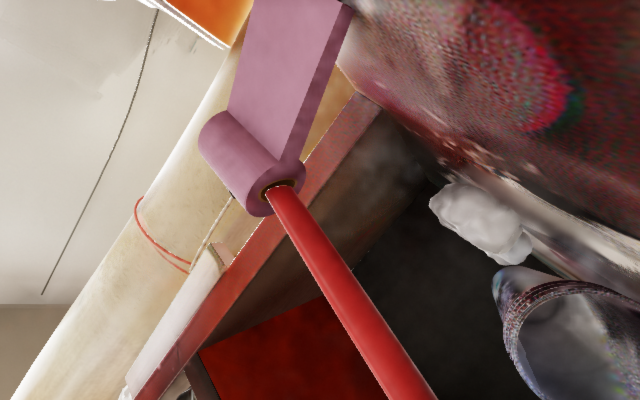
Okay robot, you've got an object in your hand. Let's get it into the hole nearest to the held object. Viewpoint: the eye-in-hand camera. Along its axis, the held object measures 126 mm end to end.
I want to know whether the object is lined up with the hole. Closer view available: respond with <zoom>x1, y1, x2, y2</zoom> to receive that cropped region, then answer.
<zoom>220, 160, 370, 310</zoom>
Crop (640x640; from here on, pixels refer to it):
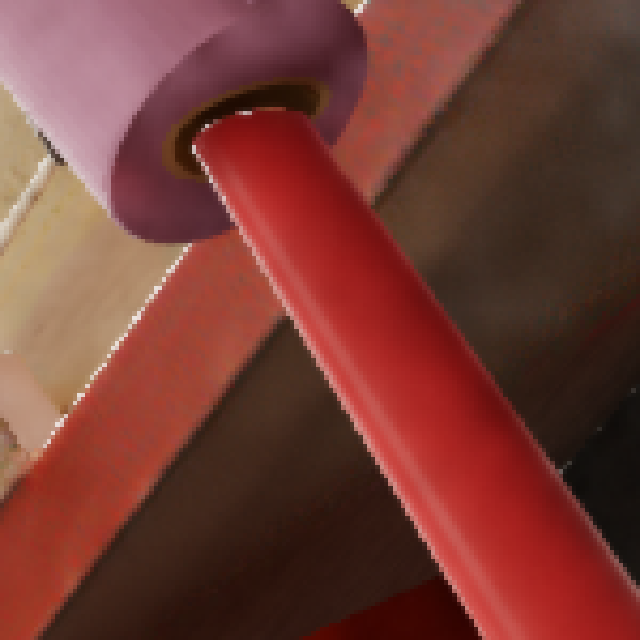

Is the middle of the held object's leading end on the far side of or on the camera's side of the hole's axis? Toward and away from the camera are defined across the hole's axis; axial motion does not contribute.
camera's side

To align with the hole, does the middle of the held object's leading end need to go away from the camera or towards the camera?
away

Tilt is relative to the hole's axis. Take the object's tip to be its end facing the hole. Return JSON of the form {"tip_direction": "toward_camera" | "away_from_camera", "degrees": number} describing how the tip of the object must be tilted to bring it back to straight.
{"tip_direction": "away_from_camera", "degrees": 3.2}
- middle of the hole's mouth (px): (248, 129)
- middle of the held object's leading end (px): (245, 127)
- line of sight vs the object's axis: 60.5°
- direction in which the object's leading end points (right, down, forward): [-0.55, -0.75, 0.38]
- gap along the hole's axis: 2 mm
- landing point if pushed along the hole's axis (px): (234, 116)
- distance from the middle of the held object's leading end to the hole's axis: 4 mm
